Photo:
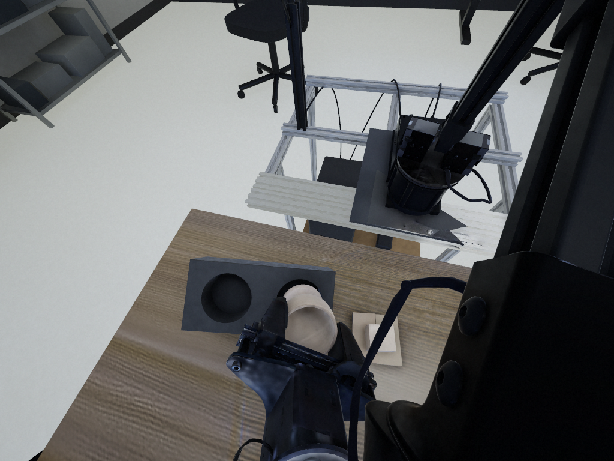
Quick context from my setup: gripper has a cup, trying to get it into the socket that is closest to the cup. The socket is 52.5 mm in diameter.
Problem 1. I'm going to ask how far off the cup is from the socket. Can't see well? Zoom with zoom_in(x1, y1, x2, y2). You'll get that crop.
zoom_in(240, 250, 360, 370)
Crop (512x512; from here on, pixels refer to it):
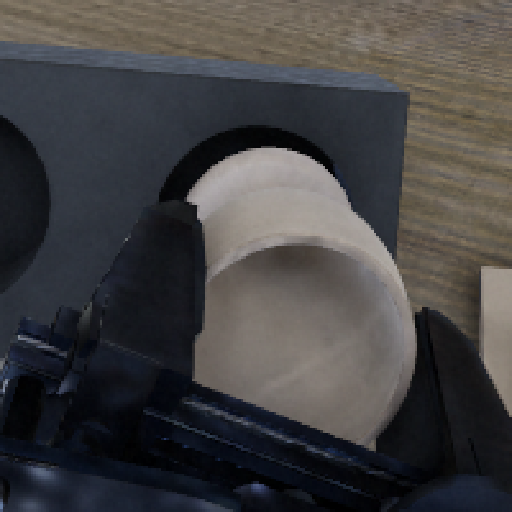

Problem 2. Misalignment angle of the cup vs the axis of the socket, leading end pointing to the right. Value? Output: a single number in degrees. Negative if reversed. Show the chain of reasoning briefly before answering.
Leading end at (265, 232)
50 mm back along its center line: (287, 336)
If it were straight, that would be at (281, 299)
The difference has a component of 6.5 px to the right
At about 5.19 px/mm, that's 6.5 / 5.19 = 1.3 mm
Its tail end leans asin(1.3 / 50) = 1° that way, so its leading end points to the left
=> -1

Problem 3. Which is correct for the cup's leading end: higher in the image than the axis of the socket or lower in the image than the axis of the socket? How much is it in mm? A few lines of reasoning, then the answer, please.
Leading end at (265, 232), socket at (255, 229)
Gap along the axis ≈ 13.6 mm
Pushed straight in, it lands at (262, 218)
Its miss has a component of 10.5 px toward the top of the picture
Scale that way ≈ 3.97 px/mm
Offset = 10.5 / 3.97 = 2.6 mm
=> higher, 2.6 mm

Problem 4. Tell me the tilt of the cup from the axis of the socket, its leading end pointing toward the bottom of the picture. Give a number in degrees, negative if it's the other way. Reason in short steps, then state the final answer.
Leading end at (265, 232)
50 mm back along its center line: (287, 336)
If it were straight, that would be at (281, 299)
The difference has a component of 37.2 px toward the bottom of the picture
At about 5.32 px/mm, that's 37.2 / 5.32 = 7.0 mm
Its tail end leans asin(7.0 / 50) = 8° that way, so its leading end points toward the top of the picture
=> -8
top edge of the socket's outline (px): (255, 125)
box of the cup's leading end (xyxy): [177, 146, 352, 317]
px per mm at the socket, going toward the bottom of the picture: 4.0
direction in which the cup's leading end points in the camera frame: [-0.11, -0.08, 0.99]
